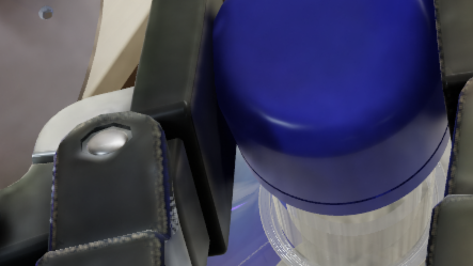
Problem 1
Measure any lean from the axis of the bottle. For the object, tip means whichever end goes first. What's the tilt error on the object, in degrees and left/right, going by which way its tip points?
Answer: 4° right
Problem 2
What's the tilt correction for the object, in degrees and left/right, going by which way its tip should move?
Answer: 4° left
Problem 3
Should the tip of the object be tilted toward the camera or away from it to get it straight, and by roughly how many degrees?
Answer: Away from the camera, 6°
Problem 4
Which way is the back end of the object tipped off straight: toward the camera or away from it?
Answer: The back end is tipped away from the camera.
